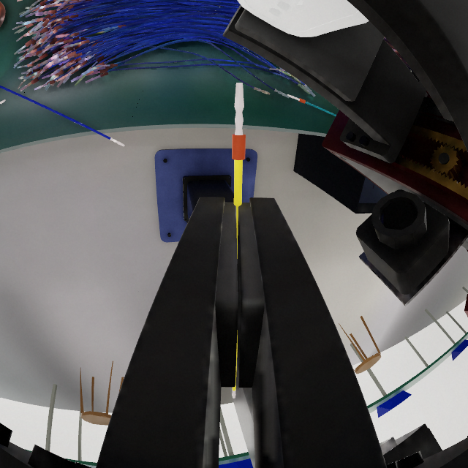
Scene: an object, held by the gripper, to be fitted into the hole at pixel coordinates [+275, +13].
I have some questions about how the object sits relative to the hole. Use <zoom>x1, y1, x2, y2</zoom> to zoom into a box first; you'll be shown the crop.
<zoom>140, 0, 380, 240</zoom>
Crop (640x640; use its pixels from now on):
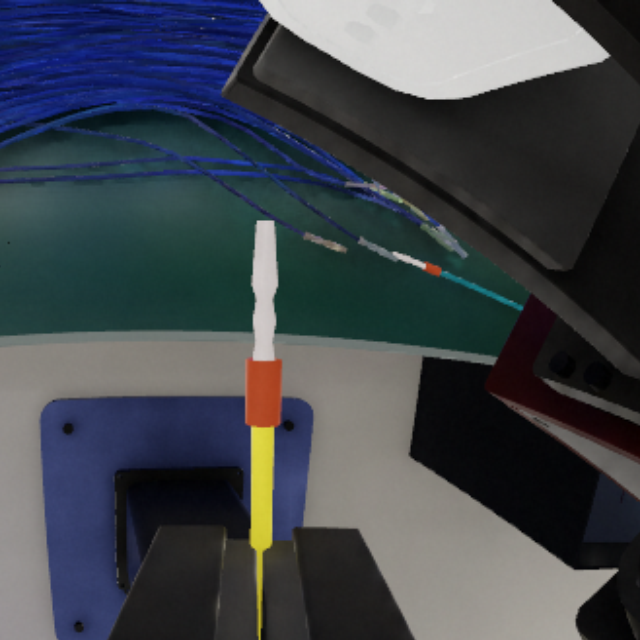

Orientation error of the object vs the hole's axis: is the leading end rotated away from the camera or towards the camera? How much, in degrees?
Towards, 5 degrees

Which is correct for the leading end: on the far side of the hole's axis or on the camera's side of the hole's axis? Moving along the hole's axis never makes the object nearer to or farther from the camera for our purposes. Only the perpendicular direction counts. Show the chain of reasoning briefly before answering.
Leading end at x=265, y=221, hole at x=360, y=35
Gap along the axis ≈ 16.2 mm
Pushed straight in, it lands at x=349, y=70
Its miss has a component of 35.8 px away from the camera
Scale that way ≈ 5.2 px/mm
Offset = 35.8 / 5.2 = 6.9 mm
So: Far side

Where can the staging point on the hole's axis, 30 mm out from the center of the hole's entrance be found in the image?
x=183, y=367

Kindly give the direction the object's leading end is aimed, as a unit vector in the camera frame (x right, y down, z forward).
[0.01, -0.86, -0.51]

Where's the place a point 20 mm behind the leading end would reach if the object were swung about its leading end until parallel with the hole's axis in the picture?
x=162, y=432
